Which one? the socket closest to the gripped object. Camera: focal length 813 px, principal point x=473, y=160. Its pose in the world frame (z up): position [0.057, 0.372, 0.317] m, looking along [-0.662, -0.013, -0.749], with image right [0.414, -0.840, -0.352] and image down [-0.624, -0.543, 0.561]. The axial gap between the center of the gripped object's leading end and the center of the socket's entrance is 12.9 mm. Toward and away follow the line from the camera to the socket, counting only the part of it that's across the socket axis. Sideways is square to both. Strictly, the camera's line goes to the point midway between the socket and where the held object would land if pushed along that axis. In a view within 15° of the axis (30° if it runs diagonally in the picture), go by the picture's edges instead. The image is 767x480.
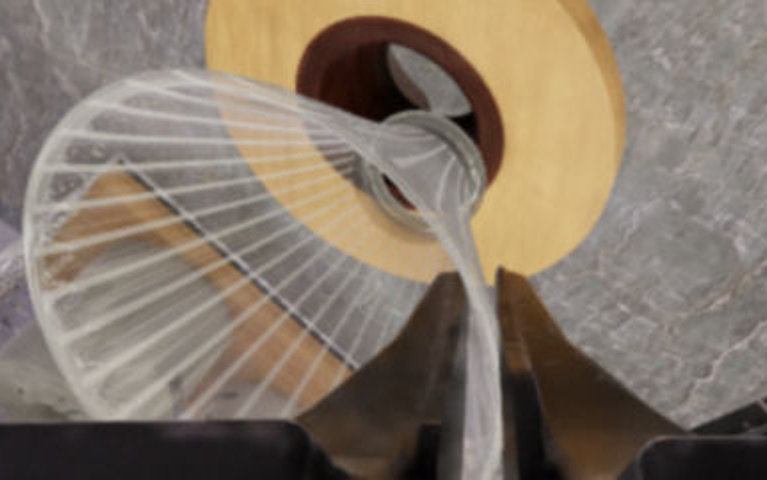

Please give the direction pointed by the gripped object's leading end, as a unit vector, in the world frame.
[-0.20, -0.11, -0.97]
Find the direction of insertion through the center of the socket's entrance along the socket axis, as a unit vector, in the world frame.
[0.00, 0.00, -1.00]
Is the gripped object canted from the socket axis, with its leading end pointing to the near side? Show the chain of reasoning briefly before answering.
Leading end at x=425, y=171
50 mm back along its center line: x=326, y=262
If it were straight, that would be at x=331, y=307
The difference has a component of 27.8 px to the near side
At about 2.9 px/mm, that's 27.8 / 2.9 = 9.6 mm
Its rear end leans asin(9.6 / 50) = 11° that way, so its leading end points to the far side
Final answer: No
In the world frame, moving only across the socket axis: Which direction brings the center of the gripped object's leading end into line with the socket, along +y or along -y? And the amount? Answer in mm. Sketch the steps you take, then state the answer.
Move right ≈ -14.2 mm, along [-0.09, -1.00, 0.00]
Move to the far side ≈ 4.0 mm, along [-1.00, 0.09, 0.00]
y: -14.2 × -1.0 + 4.0 × 0.09 = 14.6 mm
Final answer: +y, 14.6 mm
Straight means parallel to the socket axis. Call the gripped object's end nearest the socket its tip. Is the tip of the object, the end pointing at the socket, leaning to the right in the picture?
Yes
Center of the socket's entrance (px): x=396, y=121
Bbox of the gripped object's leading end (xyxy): [367, 109, 487, 230]
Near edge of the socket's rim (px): x=435, y=64
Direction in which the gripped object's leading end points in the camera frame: [0.35, -0.36, 0.86]
